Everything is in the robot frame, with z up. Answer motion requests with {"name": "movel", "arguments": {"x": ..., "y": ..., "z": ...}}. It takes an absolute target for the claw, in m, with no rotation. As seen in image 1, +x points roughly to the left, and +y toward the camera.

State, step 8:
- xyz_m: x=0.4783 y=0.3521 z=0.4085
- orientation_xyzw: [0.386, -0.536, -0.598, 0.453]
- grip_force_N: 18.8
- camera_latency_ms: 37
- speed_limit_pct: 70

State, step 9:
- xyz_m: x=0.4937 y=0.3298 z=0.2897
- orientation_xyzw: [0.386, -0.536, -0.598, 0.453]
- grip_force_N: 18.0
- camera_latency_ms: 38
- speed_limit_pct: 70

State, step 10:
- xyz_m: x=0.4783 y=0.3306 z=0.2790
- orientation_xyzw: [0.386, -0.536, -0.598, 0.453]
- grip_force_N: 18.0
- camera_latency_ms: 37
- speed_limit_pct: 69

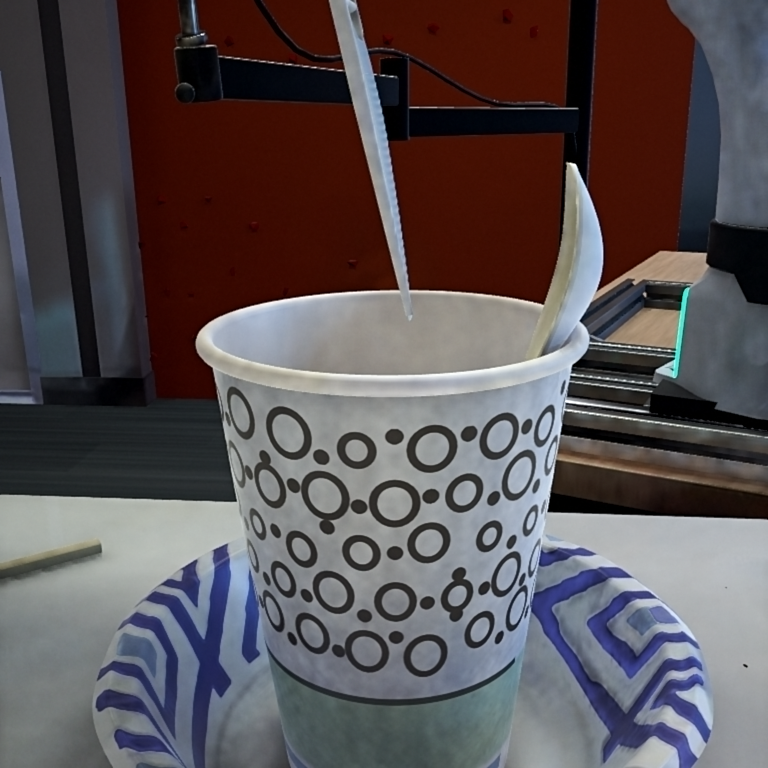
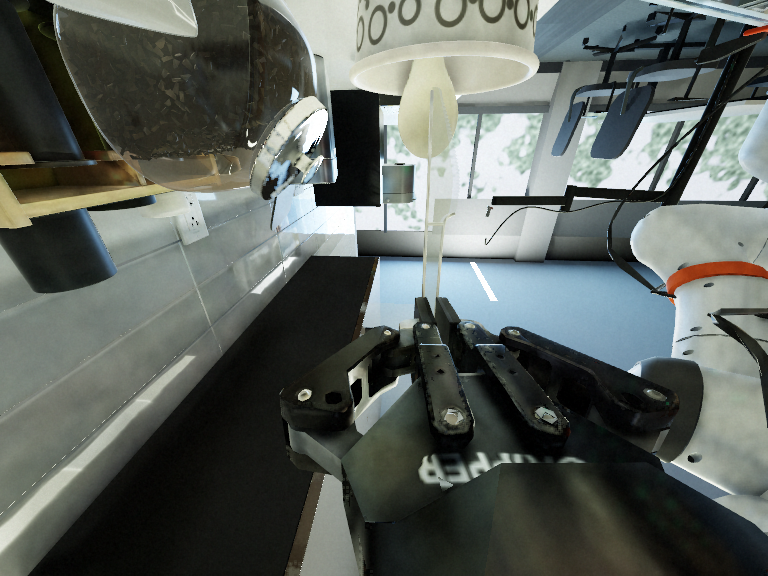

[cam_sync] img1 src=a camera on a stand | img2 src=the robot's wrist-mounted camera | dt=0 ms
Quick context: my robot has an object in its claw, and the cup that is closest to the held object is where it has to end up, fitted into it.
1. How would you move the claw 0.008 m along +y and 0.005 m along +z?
{"name": "movel", "arguments": {"x": 0.4783, "y": 0.3386, "z": 0.2840}}
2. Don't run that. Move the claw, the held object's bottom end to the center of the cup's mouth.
{"name": "movel", "arguments": {"x": 0.4831, "y": 0.3299, "z": 0.2775}}
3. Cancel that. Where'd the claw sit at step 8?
x=0.4783 y=0.3521 z=0.4085
